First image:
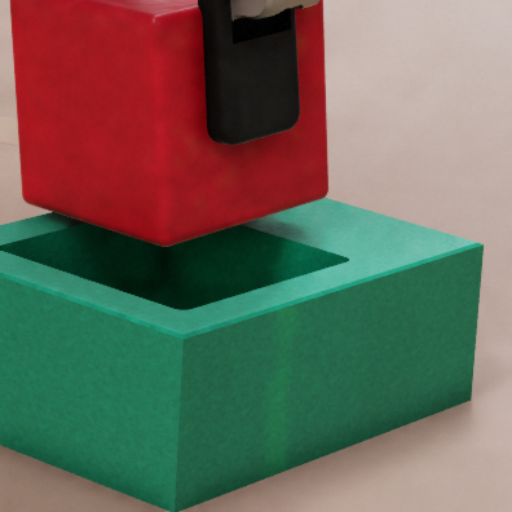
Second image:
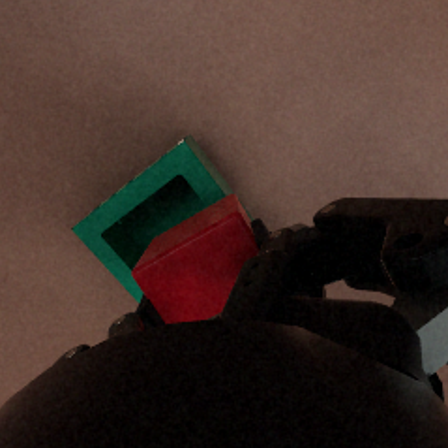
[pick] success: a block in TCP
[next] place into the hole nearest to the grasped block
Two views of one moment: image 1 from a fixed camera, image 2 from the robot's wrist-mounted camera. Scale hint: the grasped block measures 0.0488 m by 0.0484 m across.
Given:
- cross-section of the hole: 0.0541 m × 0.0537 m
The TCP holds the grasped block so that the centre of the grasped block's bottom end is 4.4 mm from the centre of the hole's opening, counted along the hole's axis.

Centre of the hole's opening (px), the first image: [174, 253]
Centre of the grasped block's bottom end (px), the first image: [175, 201]
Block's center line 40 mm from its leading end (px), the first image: [167, 23]
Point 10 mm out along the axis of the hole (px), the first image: [176, 208]
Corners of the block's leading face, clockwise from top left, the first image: [19, 204], [185, 157], [332, 199], [164, 251]
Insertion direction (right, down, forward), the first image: [-0.07, 0.95, 0.29]
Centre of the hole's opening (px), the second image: [171, 244]
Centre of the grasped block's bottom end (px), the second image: [216, 255]
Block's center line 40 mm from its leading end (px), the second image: [215, 285]
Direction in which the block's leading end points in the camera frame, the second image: [0.01, -0.23, 0.97]
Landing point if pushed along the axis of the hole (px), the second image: [216, 252]
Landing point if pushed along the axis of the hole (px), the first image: [174, 221]

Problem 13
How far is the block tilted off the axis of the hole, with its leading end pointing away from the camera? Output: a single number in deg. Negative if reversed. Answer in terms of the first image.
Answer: 1

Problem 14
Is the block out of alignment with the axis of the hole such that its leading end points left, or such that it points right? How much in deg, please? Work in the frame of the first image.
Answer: Right, 5 degrees

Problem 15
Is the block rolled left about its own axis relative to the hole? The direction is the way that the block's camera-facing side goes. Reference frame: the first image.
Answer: Yes

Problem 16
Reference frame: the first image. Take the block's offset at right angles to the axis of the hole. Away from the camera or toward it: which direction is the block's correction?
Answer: Toward the camera.

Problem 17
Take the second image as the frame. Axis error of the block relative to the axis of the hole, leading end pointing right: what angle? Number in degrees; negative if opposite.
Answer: 1
